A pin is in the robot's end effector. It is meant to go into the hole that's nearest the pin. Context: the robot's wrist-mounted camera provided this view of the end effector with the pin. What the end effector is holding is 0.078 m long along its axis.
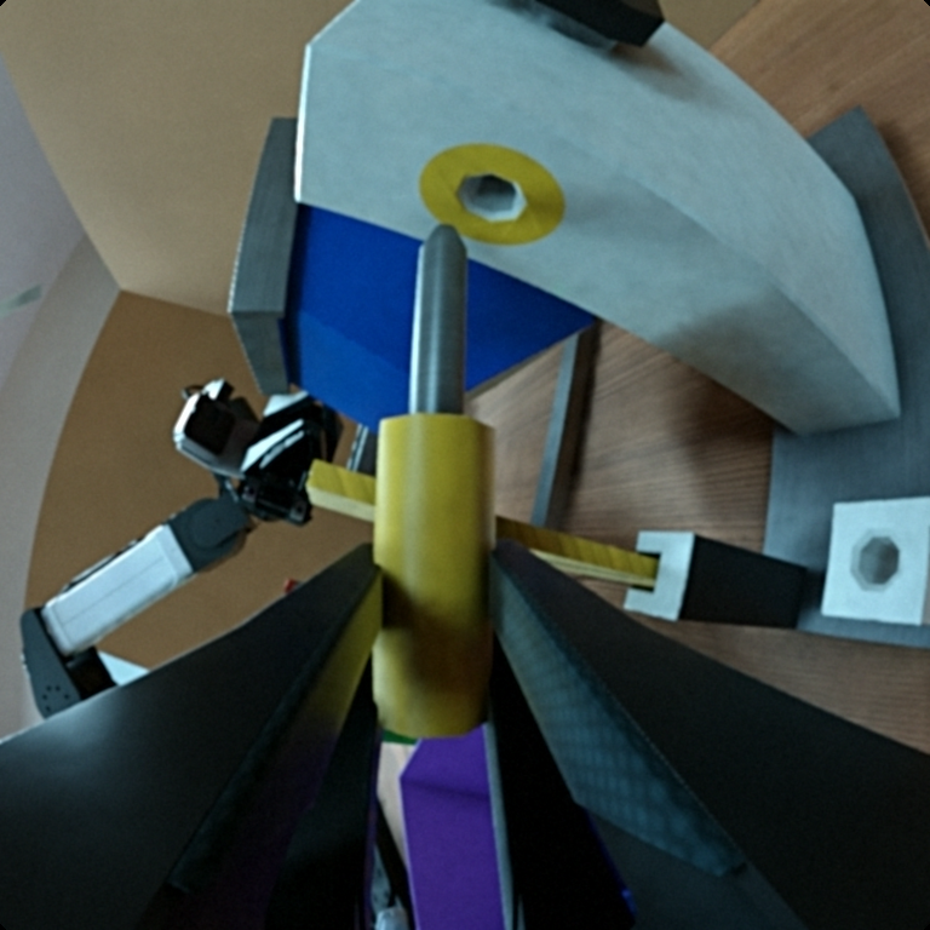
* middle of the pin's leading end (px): (445, 229)
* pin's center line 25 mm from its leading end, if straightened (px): (405, 353)
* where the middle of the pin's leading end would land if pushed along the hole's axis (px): (454, 204)
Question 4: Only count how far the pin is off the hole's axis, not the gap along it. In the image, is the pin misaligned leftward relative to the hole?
Yes
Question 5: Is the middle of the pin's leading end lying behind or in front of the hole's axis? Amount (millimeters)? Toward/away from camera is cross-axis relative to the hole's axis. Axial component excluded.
4.2 mm behind
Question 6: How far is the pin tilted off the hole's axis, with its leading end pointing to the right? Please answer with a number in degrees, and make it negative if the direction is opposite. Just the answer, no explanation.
-12
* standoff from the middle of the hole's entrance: 6.5 mm
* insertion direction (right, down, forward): [0.22, -0.96, 0.18]
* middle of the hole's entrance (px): (490, 199)
